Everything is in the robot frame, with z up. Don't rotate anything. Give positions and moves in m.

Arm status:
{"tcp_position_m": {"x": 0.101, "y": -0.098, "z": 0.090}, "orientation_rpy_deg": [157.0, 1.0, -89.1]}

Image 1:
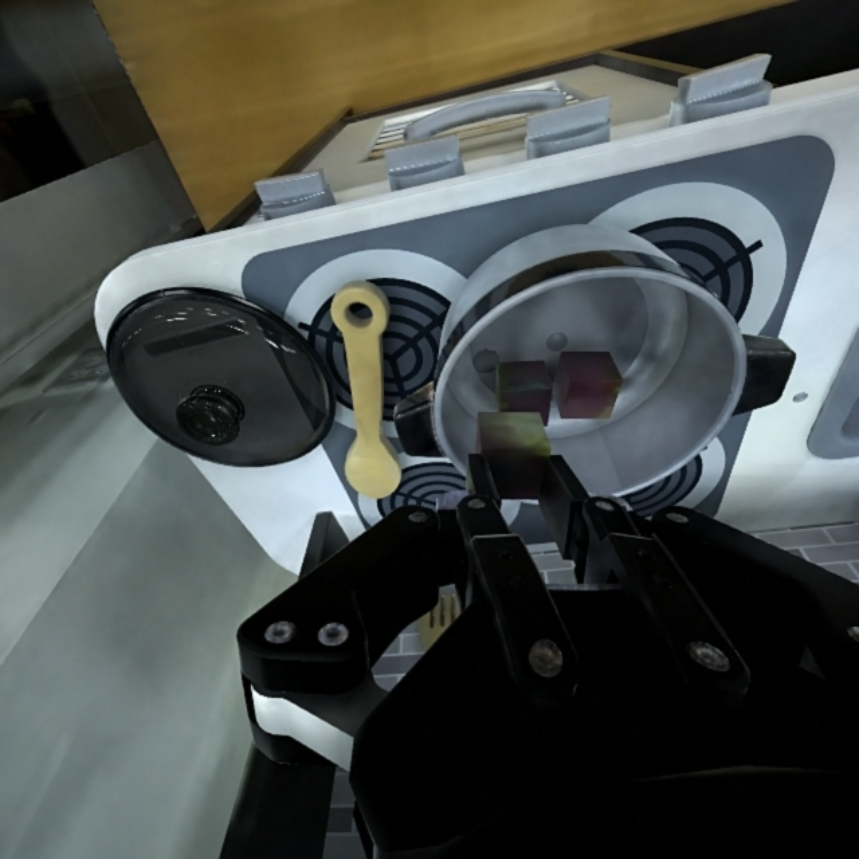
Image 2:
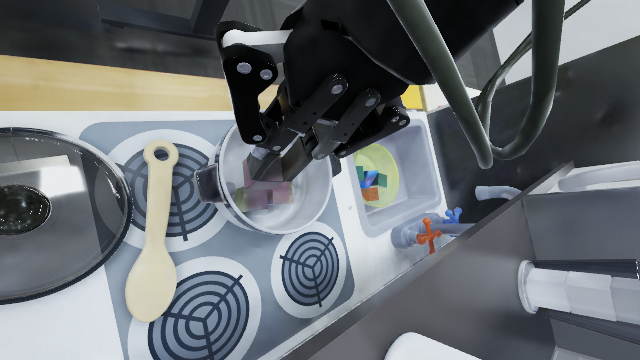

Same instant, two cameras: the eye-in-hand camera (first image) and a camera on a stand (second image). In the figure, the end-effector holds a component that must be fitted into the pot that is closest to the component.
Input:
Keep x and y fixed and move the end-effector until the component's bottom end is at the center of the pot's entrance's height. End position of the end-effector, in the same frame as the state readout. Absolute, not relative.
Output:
{"x": 0.101, "y": -0.098, "z": 0.084}
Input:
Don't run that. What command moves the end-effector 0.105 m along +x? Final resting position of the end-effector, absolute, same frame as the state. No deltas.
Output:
{"x": 0.206, "y": -0.098, "z": 0.090}
